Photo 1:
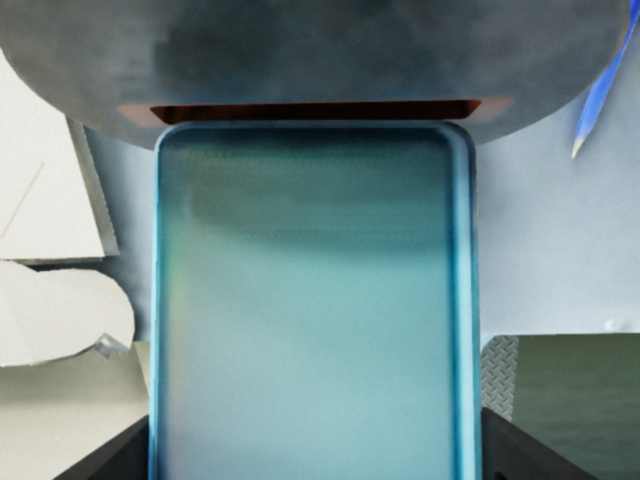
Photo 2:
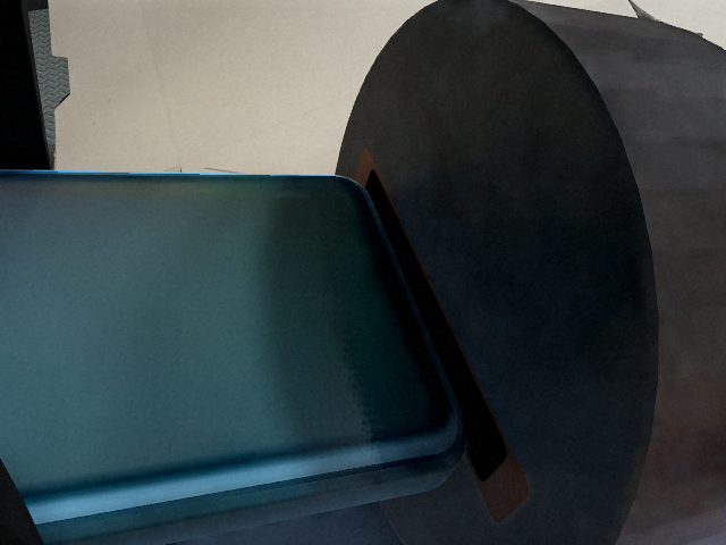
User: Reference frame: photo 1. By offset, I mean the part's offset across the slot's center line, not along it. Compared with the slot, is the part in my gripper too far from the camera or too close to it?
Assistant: It's too far from the camera.
